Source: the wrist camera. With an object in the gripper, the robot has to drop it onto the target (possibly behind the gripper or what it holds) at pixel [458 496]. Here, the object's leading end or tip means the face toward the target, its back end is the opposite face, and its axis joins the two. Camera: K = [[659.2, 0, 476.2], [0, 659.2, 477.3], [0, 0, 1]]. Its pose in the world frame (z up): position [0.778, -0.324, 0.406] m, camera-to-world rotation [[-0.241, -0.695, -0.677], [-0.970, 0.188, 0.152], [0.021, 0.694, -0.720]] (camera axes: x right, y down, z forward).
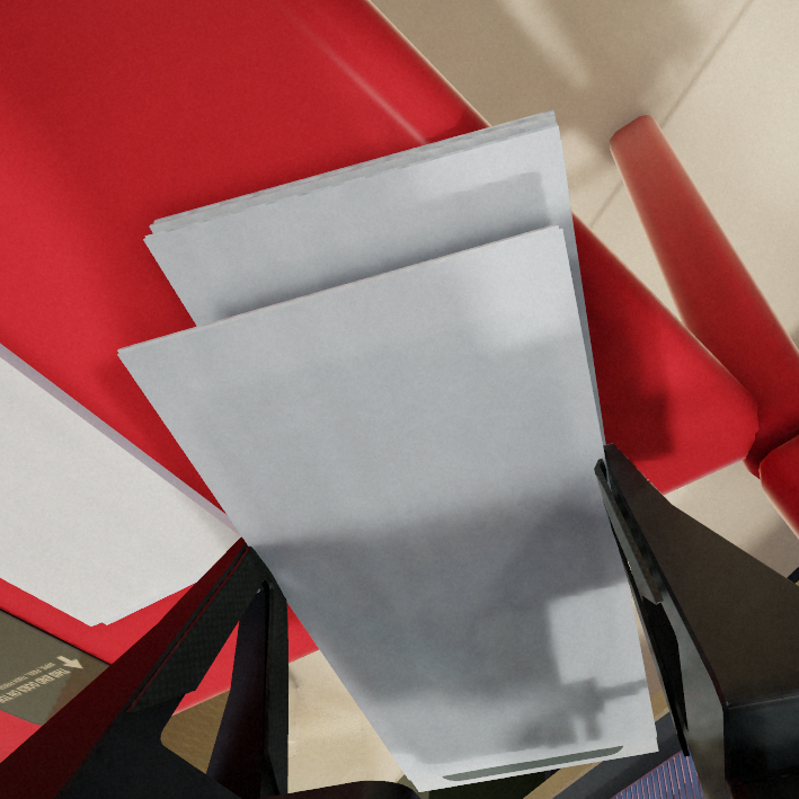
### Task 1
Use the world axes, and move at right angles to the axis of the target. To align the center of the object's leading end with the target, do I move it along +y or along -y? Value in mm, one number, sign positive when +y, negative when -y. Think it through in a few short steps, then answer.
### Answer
Move right ≈ -1.4 mm, along [-0.25, -0.97, 0.00]
Move farther from the camera ≈ -11.3 mm, along [-0.97, 0.25, 0.00]
y: -1.4 × -0.97 + -11.3 × 0.25 = -1.5 mm
Answer: -1.5
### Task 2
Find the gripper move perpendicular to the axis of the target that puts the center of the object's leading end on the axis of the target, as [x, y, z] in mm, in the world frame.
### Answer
[11.3, -1.5, 0.0]
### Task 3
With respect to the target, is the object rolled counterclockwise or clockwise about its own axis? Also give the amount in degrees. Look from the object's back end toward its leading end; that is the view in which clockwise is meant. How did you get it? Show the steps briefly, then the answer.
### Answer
Across its leading end, its midline runs from (314, 636) to (624, 571)
Matched to the target, that would run from (313, 634) to (624, 574)
So it's rolled about 1° counterclockwise
Answer: counterclockwise, 1 degree
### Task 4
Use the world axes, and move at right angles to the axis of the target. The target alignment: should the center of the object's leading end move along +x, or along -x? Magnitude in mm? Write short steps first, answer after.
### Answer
Move right ≈ -1.4 mm, along [-0.25, -0.97, 0.00]
Move farther from the camera ≈ -11.3 mm, along [-0.97, 0.25, 0.00]
x: -1.4 × -0.25 + -11.3 × -0.97 = 11.3 mm
Answer: +x, 11.3 mm
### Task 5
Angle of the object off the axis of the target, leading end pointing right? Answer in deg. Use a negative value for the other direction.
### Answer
-1
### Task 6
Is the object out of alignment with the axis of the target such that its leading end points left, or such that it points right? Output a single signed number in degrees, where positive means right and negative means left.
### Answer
-1
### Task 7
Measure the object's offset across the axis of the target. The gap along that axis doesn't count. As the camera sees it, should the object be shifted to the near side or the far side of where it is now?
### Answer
the near side
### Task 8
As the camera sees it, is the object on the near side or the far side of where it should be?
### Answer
the far side
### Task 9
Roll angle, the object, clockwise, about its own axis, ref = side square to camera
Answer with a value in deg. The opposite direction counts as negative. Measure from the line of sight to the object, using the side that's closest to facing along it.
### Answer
-15
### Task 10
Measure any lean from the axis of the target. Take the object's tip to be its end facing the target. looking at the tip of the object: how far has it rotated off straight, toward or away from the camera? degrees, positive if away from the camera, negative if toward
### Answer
+6°
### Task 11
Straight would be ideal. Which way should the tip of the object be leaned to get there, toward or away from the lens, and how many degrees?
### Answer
Toward the lens, 6°
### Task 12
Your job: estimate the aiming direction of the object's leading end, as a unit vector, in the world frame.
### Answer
[-0.09, 0.04, -1.00]
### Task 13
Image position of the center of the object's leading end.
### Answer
(464, 605)
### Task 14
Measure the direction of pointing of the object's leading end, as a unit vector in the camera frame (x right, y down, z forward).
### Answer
[-0.04, -0.62, 0.78]
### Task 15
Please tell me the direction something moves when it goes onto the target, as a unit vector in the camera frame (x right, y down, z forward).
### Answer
[-0.02, -0.69, 0.72]
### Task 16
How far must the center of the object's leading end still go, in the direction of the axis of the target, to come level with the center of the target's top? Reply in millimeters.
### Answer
28.5 mm
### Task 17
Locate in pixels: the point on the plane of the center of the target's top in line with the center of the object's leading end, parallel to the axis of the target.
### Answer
(463, 523)
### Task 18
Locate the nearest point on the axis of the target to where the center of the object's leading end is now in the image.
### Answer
(458, 578)
